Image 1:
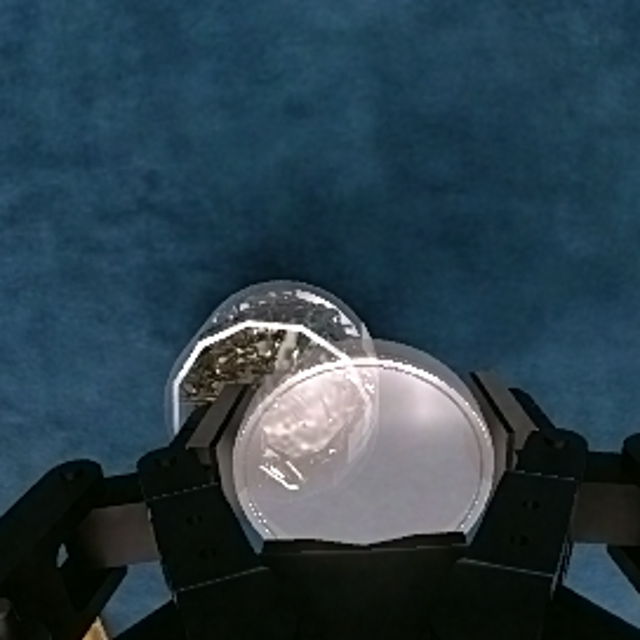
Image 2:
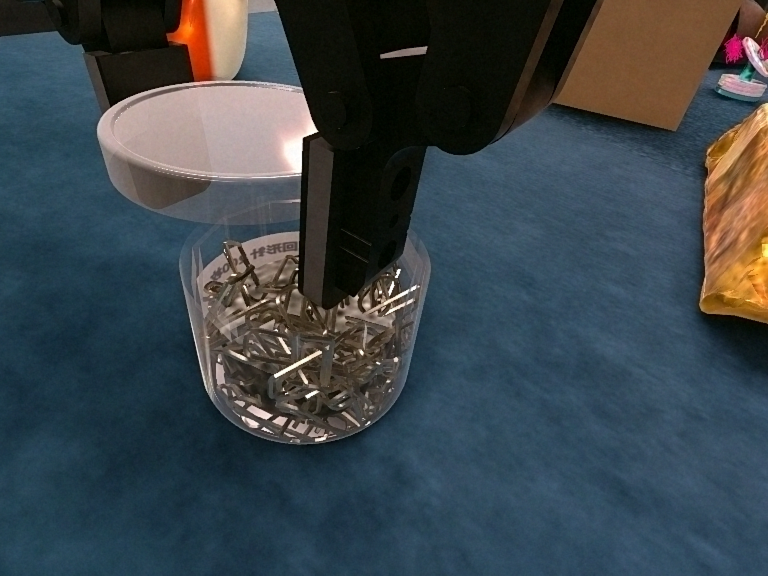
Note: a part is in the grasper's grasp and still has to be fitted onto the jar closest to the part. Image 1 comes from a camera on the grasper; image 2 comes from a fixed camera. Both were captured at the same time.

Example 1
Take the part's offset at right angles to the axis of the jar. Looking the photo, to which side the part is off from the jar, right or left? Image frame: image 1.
Right
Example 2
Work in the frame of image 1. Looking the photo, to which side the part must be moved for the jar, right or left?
Left
